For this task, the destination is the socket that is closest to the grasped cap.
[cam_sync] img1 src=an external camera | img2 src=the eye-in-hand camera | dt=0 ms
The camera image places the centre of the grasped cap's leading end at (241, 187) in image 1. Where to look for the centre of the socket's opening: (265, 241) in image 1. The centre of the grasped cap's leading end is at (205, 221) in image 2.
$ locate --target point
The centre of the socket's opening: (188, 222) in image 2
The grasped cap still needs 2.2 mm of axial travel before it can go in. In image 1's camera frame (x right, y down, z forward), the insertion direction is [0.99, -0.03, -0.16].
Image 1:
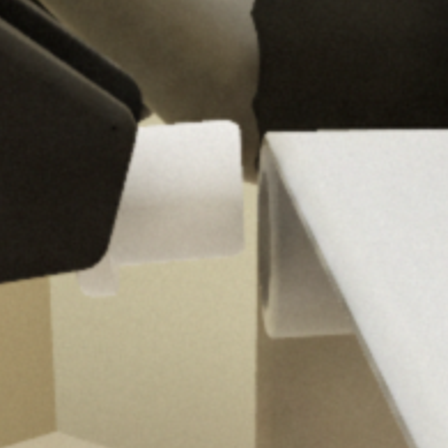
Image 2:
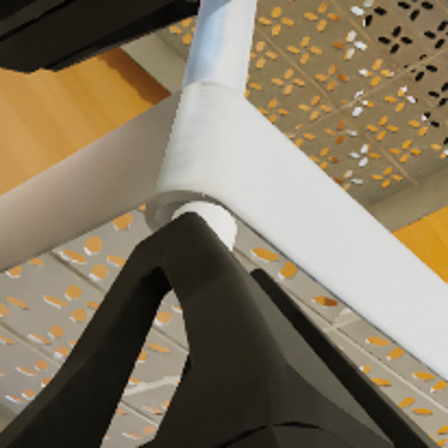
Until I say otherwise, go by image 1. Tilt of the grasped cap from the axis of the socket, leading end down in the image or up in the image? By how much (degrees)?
up, 1.5°
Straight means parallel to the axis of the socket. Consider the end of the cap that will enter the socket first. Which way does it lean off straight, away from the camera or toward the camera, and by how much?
Toward the camera, 2.7°
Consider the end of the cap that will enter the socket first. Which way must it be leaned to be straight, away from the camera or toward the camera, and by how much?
Away from the camera, 2.7°
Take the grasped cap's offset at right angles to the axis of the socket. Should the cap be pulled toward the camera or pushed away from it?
pushed
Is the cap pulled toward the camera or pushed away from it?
pulled
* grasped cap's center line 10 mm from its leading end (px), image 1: (137, 196)
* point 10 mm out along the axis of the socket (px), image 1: (161, 246)
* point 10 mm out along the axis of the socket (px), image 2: (180, 260)
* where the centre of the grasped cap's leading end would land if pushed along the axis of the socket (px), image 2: (206, 212)
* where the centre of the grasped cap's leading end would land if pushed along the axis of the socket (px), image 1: (265, 186)
